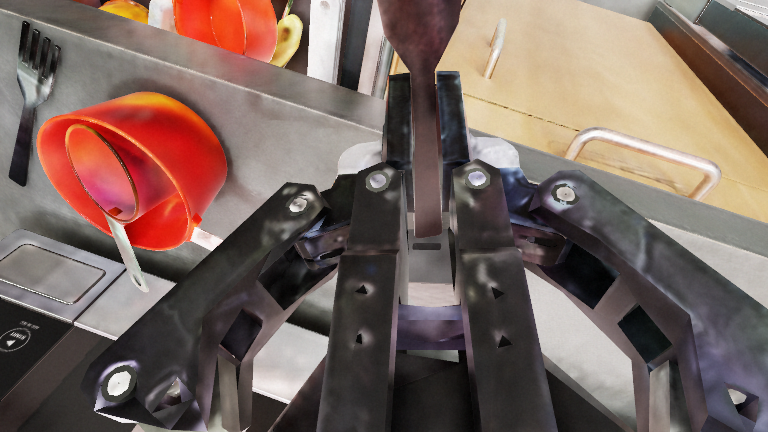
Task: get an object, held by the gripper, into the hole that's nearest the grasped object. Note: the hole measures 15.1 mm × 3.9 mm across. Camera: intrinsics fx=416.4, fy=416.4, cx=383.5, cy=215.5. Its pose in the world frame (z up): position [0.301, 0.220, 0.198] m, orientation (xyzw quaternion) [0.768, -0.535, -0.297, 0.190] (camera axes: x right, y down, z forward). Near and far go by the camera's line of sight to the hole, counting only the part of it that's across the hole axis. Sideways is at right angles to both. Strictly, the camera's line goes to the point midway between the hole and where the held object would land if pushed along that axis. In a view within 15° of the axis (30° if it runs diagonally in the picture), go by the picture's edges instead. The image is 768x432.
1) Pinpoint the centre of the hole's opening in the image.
(426, 246)
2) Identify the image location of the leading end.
(428, 235)
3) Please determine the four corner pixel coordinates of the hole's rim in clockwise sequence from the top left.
(412, 242), (441, 243), (440, 250), (412, 249)
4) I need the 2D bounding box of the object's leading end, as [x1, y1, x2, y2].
[415, 231, 441, 239]
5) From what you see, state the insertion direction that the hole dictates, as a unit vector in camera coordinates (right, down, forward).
[0.31, 0.49, 0.81]
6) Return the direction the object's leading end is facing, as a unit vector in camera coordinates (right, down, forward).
[0.11, 0.53, 0.84]
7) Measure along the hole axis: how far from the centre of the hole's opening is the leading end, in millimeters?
11.1 mm
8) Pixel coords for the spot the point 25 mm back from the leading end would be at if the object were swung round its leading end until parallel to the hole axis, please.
(416, 209)
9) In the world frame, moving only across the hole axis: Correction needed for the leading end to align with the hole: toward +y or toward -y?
+y
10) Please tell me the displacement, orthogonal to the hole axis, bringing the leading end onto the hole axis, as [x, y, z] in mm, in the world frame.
[-1.8, 2.8, 0.6]
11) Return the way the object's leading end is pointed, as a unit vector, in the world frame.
[-0.90, -0.27, -0.34]
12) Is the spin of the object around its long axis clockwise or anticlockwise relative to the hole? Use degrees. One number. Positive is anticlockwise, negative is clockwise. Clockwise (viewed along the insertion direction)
16
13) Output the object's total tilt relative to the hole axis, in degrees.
12
